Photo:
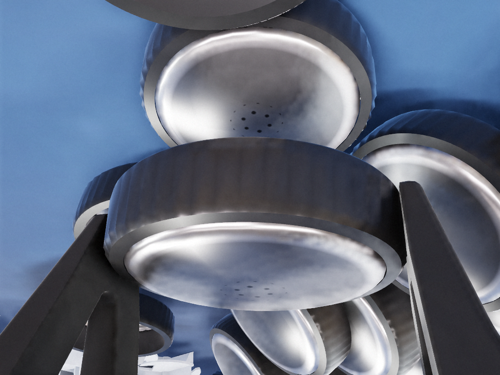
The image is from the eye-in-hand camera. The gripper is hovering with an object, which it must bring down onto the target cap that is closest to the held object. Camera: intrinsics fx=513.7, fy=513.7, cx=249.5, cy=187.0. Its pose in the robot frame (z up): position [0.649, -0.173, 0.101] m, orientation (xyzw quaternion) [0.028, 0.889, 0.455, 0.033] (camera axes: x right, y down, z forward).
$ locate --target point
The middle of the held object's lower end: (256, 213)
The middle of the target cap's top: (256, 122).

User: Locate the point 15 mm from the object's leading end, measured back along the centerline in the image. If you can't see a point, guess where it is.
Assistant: (254, 284)

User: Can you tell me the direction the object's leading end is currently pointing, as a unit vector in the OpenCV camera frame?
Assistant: [0.03, -0.88, 0.47]

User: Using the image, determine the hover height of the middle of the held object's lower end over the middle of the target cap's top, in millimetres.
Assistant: 27.3 mm

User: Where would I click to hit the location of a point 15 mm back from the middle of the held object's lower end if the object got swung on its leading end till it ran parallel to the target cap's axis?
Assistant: (254, 280)

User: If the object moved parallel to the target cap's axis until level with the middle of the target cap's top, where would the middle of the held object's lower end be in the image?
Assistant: (259, 115)

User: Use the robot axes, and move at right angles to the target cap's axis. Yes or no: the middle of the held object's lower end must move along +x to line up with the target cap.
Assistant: yes

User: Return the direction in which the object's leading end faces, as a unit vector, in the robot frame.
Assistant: [-0.01, -0.13, -0.99]

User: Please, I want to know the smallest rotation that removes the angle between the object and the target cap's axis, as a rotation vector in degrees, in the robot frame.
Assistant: [8, -1, 0]

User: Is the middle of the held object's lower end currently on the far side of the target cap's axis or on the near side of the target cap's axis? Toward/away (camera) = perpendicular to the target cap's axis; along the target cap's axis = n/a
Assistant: near side

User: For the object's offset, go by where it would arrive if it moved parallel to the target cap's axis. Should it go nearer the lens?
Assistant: No

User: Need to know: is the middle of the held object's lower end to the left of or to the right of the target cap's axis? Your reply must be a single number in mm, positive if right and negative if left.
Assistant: 0.5

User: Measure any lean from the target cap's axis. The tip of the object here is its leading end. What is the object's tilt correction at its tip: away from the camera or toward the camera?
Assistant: The tip needs 8° away from the camera.

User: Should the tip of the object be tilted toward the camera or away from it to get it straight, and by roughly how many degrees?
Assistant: Away from the camera, 8°

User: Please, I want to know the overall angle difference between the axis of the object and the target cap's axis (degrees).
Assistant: 8 deg
